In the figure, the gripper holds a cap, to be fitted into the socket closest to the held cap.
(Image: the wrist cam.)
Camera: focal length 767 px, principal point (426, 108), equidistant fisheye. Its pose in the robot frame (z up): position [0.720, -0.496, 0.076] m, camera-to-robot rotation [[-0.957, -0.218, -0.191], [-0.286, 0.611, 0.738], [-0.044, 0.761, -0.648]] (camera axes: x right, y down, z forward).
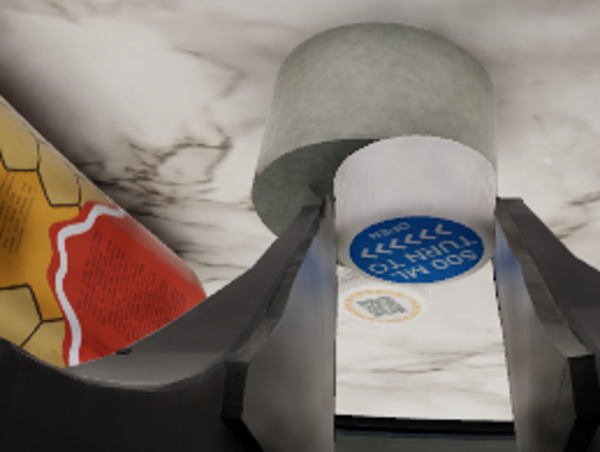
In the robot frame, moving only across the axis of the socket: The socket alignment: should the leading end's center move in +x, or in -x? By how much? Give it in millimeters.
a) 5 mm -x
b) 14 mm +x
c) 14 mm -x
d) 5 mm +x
d

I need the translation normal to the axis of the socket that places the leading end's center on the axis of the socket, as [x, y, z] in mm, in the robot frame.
[4.5, 16.5, 0.0]

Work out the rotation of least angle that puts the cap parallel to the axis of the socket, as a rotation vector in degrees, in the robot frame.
[-1, 4, 0]

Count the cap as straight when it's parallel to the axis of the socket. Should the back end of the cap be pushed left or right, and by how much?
Left, 3.9°

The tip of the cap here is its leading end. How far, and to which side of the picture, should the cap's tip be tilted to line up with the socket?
3.9° to the right

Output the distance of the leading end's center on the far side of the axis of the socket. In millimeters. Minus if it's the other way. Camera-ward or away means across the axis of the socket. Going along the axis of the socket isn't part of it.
-15

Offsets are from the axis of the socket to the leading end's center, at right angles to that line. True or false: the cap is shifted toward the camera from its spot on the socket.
True

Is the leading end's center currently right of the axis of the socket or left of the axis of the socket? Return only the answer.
Right

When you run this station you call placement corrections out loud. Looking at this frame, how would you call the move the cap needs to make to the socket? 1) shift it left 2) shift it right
1
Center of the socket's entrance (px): (373, 214)
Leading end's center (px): (415, 185)
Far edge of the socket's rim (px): (371, 251)
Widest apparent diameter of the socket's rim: 153 px
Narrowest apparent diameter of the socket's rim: 81 px
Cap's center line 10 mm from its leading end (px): (416, 229)
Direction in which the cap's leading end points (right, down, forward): [-0.03, -0.76, 0.65]
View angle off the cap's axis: 54.9 degrees
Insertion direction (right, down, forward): [0.04, -0.76, 0.65]
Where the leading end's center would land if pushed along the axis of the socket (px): (415, 175)
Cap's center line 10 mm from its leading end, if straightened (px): (412, 229)
